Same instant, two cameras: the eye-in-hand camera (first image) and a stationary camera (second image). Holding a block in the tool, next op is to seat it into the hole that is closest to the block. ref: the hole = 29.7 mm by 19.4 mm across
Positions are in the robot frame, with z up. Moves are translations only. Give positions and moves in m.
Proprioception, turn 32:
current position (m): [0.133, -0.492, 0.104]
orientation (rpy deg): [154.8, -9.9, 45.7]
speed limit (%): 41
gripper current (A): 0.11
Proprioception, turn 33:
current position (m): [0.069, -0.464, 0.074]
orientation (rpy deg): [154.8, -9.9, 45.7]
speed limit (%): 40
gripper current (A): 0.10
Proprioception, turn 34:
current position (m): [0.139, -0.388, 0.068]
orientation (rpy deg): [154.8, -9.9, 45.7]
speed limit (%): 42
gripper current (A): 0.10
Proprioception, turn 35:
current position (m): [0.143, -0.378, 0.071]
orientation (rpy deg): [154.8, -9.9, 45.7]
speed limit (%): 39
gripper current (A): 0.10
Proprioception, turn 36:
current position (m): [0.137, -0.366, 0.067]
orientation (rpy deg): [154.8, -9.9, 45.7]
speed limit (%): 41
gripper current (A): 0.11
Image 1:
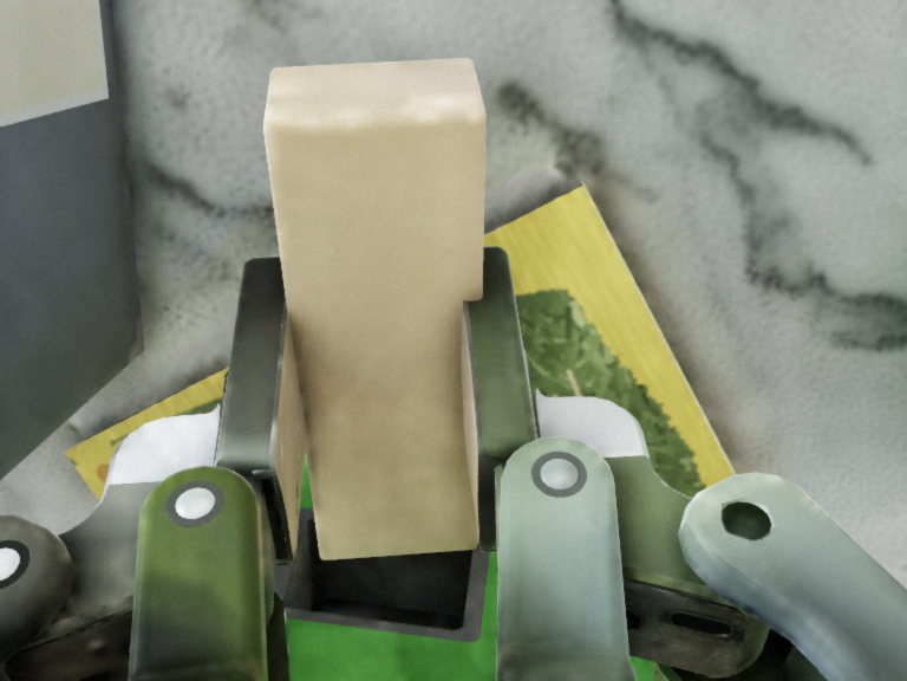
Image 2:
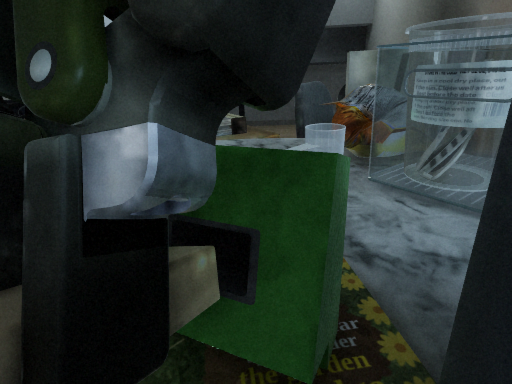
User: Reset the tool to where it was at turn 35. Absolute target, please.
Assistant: [0.143, -0.378, 0.071]
